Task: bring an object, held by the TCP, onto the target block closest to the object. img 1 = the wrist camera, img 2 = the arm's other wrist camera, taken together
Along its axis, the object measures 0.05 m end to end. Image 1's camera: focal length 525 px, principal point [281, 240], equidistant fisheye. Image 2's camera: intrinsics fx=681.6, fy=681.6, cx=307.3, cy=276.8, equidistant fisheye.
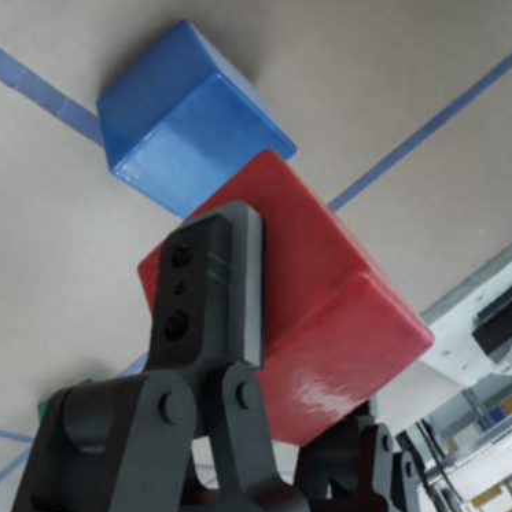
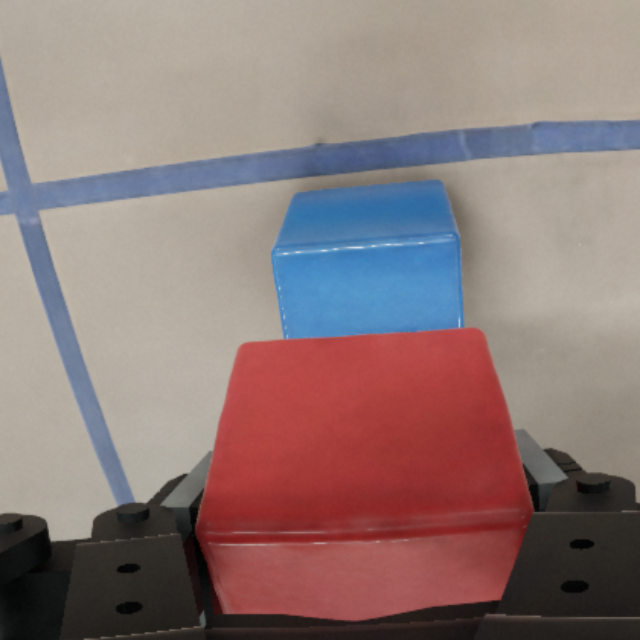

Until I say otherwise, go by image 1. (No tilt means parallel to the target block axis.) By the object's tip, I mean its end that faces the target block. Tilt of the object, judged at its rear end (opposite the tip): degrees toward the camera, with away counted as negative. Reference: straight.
4°
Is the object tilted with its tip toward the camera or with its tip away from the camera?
It's tilted 4° with its tip away from the camera.
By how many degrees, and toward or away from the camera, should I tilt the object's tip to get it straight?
4 degrees, toward the camera.
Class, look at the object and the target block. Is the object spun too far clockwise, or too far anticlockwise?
clockwise
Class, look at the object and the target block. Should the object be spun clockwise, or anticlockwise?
anticlockwise
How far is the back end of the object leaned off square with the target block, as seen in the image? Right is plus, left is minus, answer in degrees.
4°
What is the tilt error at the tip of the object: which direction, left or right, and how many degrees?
Left, 4°
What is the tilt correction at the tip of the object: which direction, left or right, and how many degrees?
Right, 4°
